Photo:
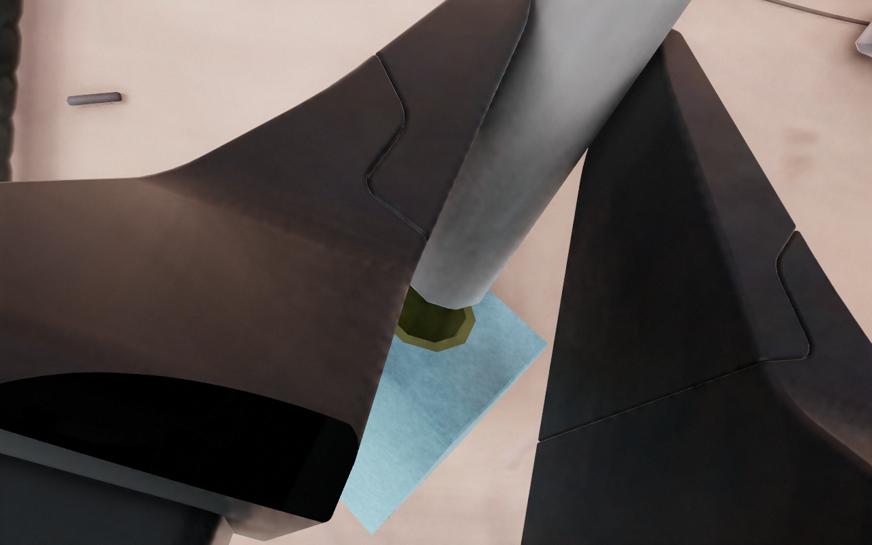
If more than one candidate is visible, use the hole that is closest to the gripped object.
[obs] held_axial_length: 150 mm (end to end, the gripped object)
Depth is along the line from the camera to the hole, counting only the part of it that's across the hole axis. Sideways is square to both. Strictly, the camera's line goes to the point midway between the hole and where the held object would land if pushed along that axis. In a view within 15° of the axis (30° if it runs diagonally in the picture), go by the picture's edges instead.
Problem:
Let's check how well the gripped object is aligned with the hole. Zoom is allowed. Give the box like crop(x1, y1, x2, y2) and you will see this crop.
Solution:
crop(250, 0, 720, 470)
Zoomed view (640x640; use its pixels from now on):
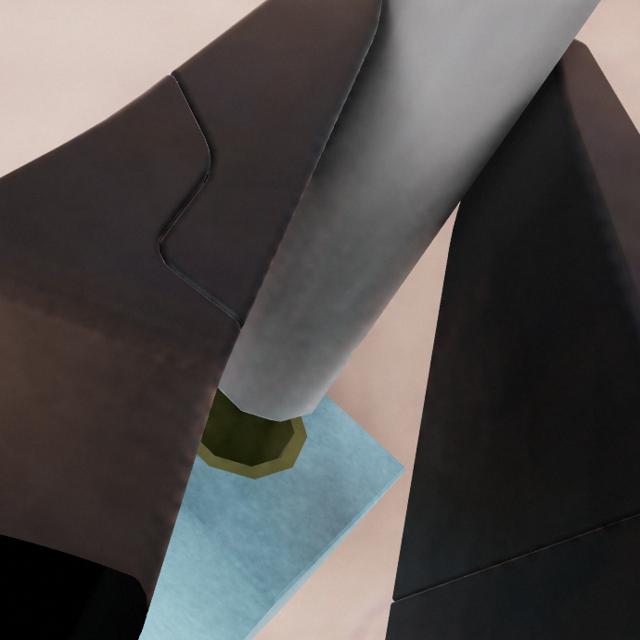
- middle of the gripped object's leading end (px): (259, 381)
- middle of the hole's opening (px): (239, 415)
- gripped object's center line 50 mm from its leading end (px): (457, 44)
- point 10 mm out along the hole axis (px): (263, 373)
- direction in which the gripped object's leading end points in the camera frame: [-0.36, 0.62, 0.70]
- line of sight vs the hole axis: 43°
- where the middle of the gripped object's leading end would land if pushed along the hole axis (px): (232, 428)
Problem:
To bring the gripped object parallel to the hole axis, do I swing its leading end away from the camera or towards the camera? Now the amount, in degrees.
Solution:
towards, 1°
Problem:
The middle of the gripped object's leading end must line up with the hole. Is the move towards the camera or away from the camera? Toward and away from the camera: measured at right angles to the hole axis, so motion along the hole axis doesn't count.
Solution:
away
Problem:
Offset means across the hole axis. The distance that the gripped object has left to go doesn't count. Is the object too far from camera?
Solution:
No
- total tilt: 1°
